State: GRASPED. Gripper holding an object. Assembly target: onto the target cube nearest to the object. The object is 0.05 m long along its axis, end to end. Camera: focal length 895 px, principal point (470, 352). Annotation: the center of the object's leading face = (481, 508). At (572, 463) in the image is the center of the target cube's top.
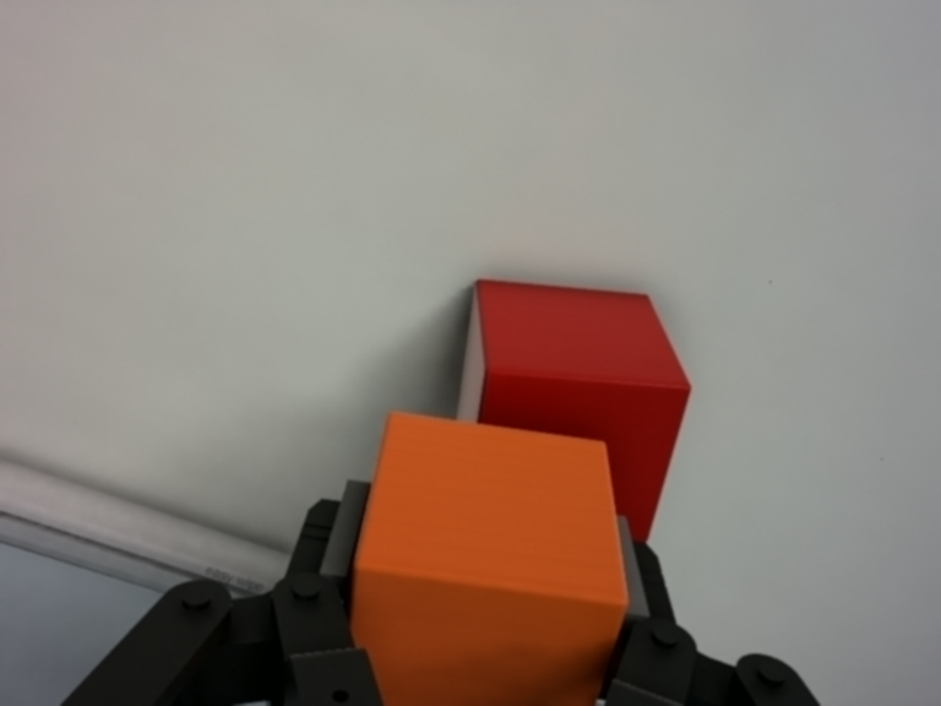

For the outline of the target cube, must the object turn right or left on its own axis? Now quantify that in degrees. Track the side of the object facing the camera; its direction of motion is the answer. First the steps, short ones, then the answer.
Across its leading end, its midline runs from (378, 494) to (584, 522)
Matched to the target cube, that would run from (378, 495) to (584, 521)
So it's rolled about 1° right
Final answer: left, 1°
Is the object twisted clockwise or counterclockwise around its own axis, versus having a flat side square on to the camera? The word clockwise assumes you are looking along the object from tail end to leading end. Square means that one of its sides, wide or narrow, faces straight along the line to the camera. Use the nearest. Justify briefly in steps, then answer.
Across its leading end, its midline runs from (378, 494) to (584, 522)
Square to the camera, that would run from (378, 502) to (585, 514)
So it's rolled about 6° clockwise
Final answer: clockwise
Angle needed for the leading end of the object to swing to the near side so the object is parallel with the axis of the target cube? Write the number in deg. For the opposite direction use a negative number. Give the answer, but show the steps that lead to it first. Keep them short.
If it were straight, the object would be seen about 40° from end-on
It's seen about 40° from end-on
Its tail end leans 40 - 40 = 0°
Final answer: 0
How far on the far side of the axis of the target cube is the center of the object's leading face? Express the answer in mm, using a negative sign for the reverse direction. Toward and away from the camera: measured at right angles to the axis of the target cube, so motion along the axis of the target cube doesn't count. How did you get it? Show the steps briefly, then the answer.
Leading end at (481, 508), target cube at (572, 463)
Gap along the axis ≈ 10.1 mm
Pushed straight on, it lands at (479, 482)
Its miss has a component of 5.5 px to the far side
Scale that way ≈ 3.19 px/mm
Offset = 5.5 / 3.19 = 1.7 mm
Final answer: +1.7
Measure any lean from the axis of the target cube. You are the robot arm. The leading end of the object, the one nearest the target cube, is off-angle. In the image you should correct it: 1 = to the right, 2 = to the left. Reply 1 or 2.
2
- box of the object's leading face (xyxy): [369, 408, 606, 597]
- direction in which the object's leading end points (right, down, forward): [0.05, -0.50, 0.87]
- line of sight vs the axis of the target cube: 38°
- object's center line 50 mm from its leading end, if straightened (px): (494, 678)
